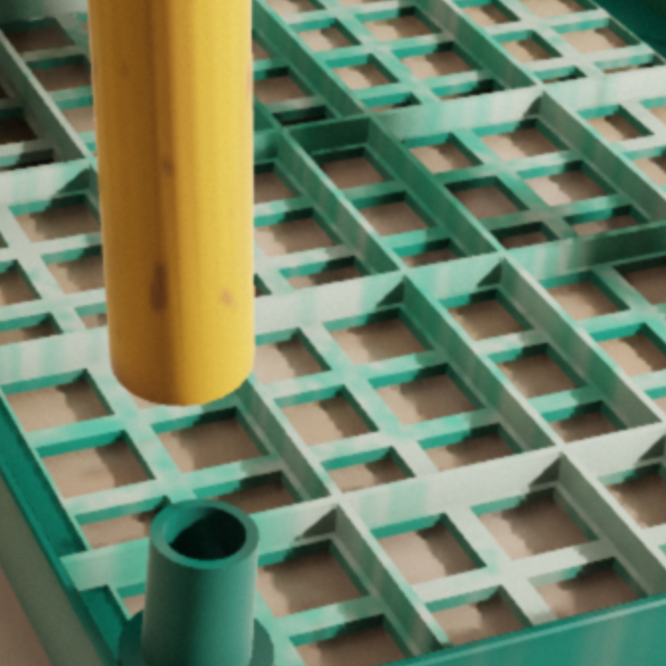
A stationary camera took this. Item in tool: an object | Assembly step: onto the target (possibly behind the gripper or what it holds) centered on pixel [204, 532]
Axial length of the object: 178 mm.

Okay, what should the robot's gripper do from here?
Swing the object's upper end 4.1° right and 7.1° farther from the camera, pivoting on its leading end. Shift the object 5 mm right. Then guide it straight on.
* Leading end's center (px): (182,356)
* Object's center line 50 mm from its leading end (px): (171,49)
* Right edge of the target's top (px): (259,536)
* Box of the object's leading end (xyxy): [109, 309, 254, 406]
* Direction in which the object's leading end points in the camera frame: [0.03, 0.78, 0.63]
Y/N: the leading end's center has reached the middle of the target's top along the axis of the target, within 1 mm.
No
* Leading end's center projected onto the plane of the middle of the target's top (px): (171,530)
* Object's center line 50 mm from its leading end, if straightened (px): (202,24)
